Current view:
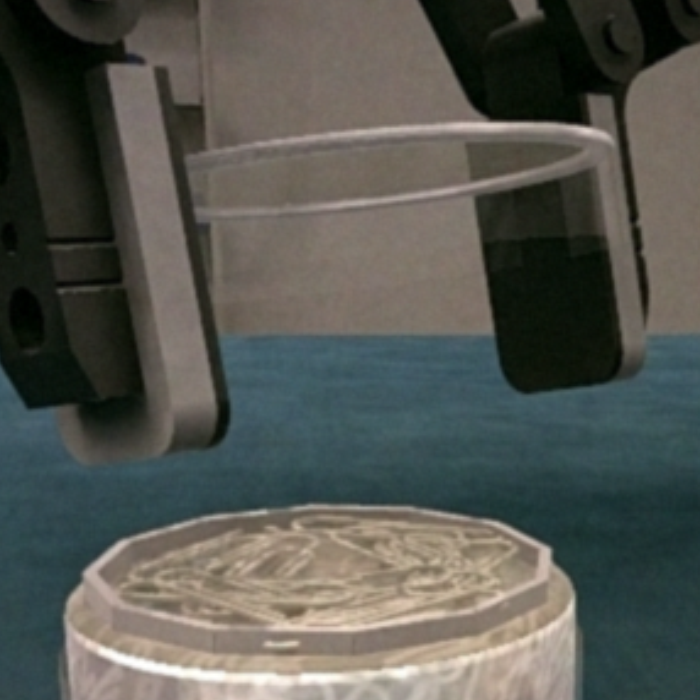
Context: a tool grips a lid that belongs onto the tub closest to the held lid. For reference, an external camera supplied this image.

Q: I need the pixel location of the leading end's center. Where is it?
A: [374, 272]

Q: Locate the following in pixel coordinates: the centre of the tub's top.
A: [328, 559]

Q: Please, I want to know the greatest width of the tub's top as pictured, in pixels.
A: 469 px

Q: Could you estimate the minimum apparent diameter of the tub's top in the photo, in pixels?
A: 125 px

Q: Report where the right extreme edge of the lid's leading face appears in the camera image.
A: [622, 243]

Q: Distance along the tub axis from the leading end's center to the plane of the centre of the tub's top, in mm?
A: 33 mm

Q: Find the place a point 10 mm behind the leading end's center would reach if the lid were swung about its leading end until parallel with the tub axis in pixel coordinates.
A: [372, 187]

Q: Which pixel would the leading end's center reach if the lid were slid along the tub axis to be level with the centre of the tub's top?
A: [380, 539]

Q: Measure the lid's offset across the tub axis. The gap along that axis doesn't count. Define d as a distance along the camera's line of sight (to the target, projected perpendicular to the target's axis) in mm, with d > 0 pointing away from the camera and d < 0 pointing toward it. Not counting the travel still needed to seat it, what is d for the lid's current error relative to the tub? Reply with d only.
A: 9

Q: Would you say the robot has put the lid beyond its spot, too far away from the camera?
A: Yes

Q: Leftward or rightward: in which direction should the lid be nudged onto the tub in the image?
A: Leftward

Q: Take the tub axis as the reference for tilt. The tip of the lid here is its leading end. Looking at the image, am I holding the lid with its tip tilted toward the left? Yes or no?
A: No

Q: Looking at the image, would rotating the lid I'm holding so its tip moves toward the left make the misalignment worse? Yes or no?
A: No

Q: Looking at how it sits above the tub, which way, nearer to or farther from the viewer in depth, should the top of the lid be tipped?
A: Toward the viewer

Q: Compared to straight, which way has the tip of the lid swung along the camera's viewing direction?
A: Toward the camera

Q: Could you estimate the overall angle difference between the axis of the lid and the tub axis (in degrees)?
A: 12°
